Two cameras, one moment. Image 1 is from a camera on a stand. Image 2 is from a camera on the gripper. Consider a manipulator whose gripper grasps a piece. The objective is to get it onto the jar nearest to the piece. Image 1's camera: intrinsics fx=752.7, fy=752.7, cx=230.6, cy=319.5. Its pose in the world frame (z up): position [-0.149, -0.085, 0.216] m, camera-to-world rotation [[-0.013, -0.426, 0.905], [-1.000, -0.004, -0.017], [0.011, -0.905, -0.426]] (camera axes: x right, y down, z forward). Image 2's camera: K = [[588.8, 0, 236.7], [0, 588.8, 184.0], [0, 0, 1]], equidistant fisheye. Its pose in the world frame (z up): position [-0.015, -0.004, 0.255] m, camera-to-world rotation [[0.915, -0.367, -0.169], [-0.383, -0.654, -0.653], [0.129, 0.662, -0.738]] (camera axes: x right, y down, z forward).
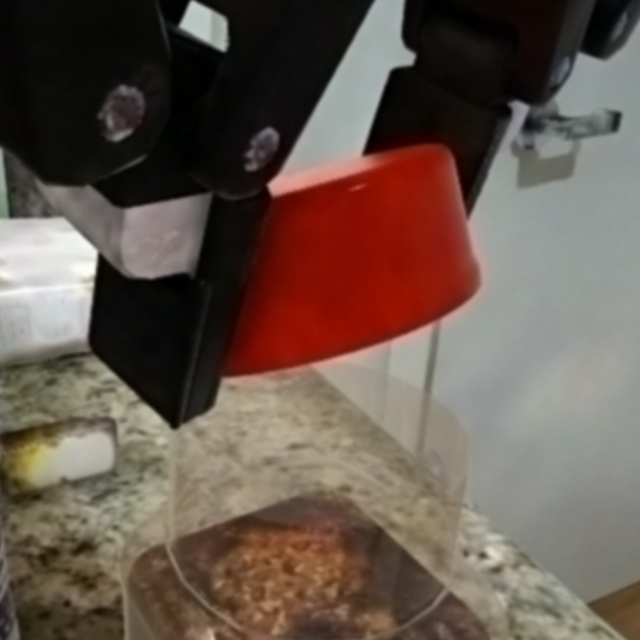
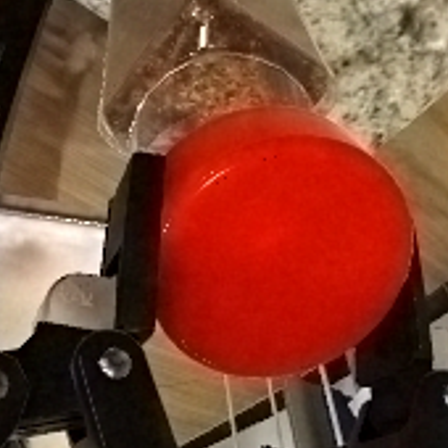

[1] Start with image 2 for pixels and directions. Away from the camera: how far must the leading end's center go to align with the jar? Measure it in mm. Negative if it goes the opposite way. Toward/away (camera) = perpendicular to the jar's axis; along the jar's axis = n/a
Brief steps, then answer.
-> Image 2: leading end at (262, 225), jar at (233, 186)
Image 1: leading end at (305, 315), jar at (316, 428)
Let g be the gap along the axis, d the offset away from image 2's camera, and s the offset to the right in image 2
s ≈ 4.8 mm
In image 2 it looks 9.8 mm out along the axis: 0.68 g + 0.74 d - 0.02 s = 9.8
In image 1 it looks -3.2 mm across the axis (right is positive): 1.0 d + 0.08 s = -3.2
Solving: g = 18.5 mm, d = -3.6 mm
Final answer: +3.6
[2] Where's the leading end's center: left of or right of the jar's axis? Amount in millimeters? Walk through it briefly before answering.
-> Leading end at (262, 225), jar at (233, 186)
Gap along the axis ≈ 18.6 mm
Pushed straight on, it lands at (250, 172)
Its miss has a component of 18.9 px right
Scale that way ≈ 3.96 px/mm
Offset = 18.9 / 3.96 = 4.8 mm
Final answer: 4.8 mm right
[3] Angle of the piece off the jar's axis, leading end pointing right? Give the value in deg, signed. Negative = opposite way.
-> -9
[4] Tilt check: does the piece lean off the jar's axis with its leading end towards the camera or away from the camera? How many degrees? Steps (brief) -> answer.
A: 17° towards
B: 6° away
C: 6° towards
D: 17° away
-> If it were straight, the piece would be seen about 47° from end-on
It's seen about 30° from end-on
Its back end leans 47 - 30 = 17° towards the camera, so its leading end points away from the camera
Final answer: D
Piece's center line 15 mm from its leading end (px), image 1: (283, 228)
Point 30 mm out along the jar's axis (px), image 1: (328, 263)
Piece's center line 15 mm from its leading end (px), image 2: (281, 257)
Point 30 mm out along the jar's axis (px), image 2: (251, 278)
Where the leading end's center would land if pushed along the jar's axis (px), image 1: (299, 411)
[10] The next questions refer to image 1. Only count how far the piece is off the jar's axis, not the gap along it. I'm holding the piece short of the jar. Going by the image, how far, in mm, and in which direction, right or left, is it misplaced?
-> 3.1 mm, left
